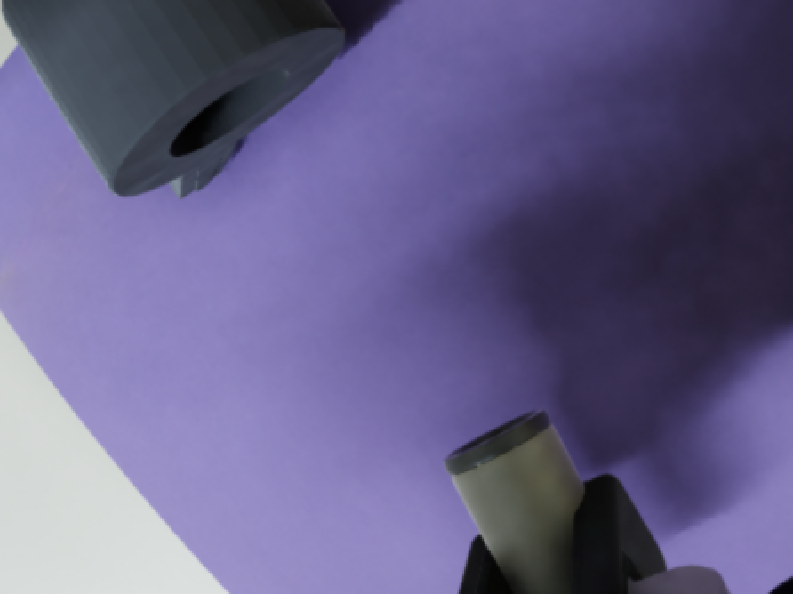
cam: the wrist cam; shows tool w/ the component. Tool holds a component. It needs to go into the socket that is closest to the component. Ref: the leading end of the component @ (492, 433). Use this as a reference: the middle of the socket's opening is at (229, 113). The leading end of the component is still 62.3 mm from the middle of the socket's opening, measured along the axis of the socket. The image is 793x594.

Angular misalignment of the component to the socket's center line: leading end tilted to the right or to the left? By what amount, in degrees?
right, 7°
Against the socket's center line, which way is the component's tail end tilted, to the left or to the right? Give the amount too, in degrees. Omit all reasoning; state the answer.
left, 7°
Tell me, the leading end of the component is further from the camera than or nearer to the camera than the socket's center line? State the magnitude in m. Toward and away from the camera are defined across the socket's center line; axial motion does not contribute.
further, 0.0007 m
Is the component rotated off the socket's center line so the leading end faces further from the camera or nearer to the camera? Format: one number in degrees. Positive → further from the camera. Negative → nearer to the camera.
15
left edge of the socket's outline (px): (171, 155)
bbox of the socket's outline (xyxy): [169, 69, 288, 156]
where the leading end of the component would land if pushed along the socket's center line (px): (261, 92)
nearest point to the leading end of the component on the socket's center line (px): (465, 454)
